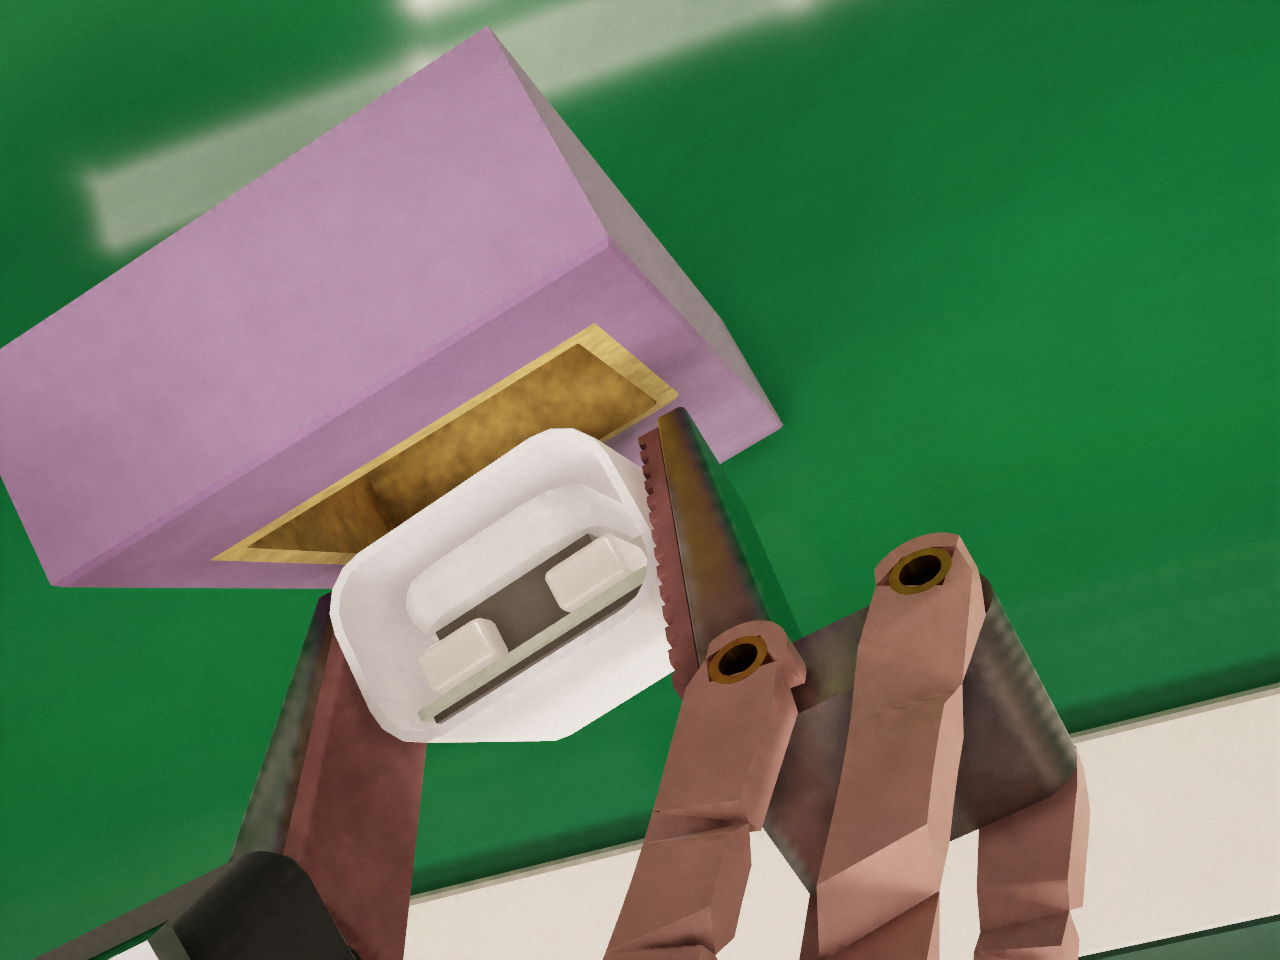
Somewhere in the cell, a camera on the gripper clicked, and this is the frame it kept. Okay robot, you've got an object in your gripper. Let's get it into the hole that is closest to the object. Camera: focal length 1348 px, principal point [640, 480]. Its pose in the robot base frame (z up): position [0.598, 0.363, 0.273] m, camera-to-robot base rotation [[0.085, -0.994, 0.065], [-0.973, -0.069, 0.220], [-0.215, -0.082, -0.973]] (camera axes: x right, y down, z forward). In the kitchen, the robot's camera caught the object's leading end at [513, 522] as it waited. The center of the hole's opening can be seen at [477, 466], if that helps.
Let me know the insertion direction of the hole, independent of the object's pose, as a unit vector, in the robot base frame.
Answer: [0.83, 0.56, 0.00]

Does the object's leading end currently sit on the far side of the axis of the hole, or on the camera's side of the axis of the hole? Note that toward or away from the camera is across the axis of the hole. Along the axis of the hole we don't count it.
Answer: Far side

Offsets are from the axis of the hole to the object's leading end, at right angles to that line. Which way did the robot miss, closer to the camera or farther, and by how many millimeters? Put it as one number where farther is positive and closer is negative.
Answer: +12.4 mm

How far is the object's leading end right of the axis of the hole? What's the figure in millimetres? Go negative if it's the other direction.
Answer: 0.7

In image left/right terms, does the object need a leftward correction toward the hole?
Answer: Yes

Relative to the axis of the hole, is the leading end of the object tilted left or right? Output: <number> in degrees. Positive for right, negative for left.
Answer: 0.4

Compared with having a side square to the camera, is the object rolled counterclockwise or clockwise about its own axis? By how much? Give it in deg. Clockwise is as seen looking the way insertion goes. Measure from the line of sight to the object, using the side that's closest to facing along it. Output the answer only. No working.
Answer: 16.7° counterclockwise

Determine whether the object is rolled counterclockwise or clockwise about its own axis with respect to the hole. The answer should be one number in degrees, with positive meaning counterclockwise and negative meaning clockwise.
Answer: 2.4

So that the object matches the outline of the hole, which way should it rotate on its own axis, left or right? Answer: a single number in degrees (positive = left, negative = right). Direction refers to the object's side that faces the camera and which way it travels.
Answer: -2.4

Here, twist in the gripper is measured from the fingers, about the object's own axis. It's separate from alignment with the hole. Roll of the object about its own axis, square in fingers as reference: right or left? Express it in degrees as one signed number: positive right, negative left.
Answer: -1.2

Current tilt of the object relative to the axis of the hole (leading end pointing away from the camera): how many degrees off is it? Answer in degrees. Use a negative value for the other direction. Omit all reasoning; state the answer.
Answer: 8.8

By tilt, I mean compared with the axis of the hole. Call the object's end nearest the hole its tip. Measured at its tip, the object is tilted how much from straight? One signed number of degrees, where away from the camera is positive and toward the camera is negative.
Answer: +8.8°
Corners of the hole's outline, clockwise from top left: [246, 547], [577, 343], [662, 401], [403, 557]
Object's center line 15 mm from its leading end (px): [559, 610]
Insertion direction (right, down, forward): [-0.48, -0.86, 0.18]
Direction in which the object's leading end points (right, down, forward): [-0.47, -0.82, 0.33]
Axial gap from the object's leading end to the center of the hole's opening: 6.9 mm
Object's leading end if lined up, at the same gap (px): [500, 509]
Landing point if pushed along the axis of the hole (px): [491, 482]
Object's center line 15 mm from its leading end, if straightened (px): [561, 612]
